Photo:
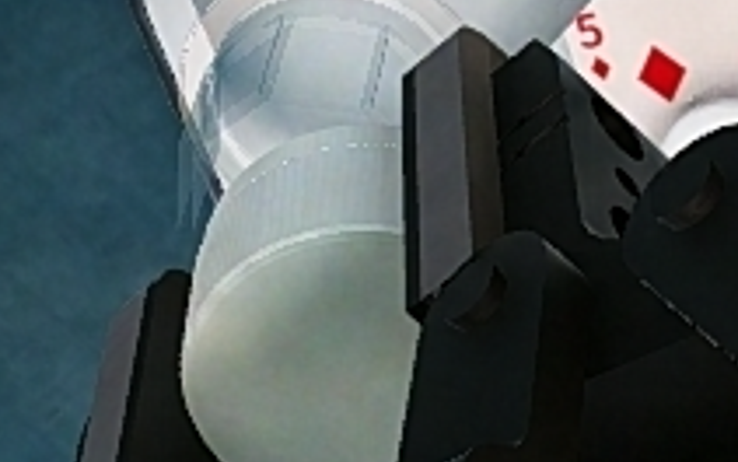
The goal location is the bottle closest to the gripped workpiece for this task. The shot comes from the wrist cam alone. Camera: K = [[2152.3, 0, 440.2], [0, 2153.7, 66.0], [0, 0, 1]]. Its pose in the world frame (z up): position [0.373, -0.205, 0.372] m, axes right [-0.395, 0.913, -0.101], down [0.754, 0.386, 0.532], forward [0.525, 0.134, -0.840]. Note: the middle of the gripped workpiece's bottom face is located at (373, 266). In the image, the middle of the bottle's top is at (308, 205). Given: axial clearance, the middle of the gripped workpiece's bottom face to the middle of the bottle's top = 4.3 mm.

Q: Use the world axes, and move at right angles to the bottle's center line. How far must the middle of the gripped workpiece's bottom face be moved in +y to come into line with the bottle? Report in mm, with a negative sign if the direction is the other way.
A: -7
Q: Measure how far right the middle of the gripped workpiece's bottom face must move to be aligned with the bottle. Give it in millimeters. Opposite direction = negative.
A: -7
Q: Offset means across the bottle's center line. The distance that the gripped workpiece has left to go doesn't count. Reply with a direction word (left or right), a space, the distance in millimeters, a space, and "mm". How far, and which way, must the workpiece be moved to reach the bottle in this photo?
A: left 7 mm
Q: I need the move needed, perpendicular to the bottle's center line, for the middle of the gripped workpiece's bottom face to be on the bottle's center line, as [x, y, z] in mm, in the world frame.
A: [-0.3, -7.1, 0.0]
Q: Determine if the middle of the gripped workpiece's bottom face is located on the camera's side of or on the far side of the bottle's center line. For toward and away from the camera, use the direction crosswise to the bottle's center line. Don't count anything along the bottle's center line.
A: far side
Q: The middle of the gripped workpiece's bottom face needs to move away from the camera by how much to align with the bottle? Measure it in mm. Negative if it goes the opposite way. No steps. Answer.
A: -2
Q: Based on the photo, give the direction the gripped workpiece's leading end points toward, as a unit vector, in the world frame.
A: [0.07, -0.09, -0.99]
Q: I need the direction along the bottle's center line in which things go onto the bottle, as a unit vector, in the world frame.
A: [0.00, 0.00, -1.00]
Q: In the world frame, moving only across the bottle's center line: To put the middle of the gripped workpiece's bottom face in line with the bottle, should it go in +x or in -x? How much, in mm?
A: 0 mm
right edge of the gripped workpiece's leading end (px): (539, 295)
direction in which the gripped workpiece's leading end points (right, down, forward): [-0.01, -0.51, 0.86]
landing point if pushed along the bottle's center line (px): (379, 237)
